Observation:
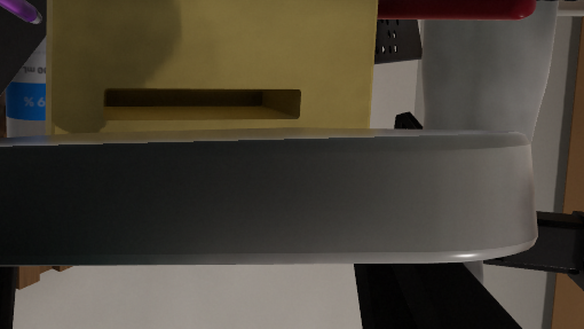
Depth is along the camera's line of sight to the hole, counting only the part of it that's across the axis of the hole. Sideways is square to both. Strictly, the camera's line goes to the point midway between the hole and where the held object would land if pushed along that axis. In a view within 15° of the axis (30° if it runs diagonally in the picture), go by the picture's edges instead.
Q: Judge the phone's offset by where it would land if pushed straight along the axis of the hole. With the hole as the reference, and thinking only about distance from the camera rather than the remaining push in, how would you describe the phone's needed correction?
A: Further from the camera

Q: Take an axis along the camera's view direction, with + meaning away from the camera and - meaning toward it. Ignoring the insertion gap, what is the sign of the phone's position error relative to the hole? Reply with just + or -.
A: -

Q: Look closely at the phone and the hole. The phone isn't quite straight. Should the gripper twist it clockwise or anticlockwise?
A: clockwise

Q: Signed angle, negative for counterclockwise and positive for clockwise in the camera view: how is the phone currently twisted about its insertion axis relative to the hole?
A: -3°

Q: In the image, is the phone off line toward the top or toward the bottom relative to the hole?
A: Toward the bottom

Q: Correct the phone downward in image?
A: No

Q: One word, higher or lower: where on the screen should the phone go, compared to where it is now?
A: higher

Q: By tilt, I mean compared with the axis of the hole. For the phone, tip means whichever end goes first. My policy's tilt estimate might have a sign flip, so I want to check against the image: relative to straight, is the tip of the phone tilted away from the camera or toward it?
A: The tip is tilted away from the camera.

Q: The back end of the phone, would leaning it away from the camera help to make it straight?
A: Yes
